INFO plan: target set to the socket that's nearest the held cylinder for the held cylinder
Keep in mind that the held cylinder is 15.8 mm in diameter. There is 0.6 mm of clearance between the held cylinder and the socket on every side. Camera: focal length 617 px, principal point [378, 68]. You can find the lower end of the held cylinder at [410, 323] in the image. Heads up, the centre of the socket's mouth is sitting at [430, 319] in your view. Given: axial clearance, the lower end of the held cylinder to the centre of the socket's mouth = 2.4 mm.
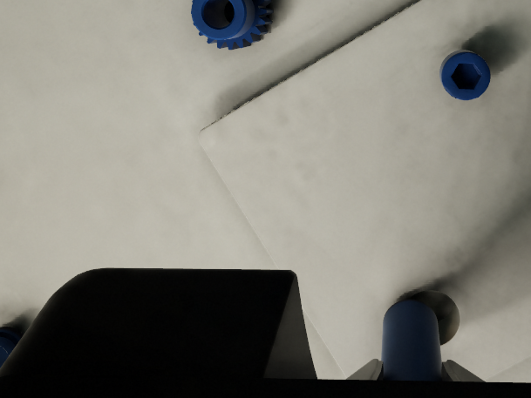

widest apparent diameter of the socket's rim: 59 px
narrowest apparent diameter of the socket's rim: 56 px
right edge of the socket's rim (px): [460, 317]
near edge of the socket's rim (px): [428, 290]
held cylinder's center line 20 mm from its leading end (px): [411, 367]
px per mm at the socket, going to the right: 3.4
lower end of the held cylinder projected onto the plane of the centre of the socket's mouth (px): [410, 319]
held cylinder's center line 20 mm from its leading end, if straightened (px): [411, 362]
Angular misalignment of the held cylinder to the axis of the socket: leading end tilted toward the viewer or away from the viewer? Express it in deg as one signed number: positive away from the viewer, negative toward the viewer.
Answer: -4
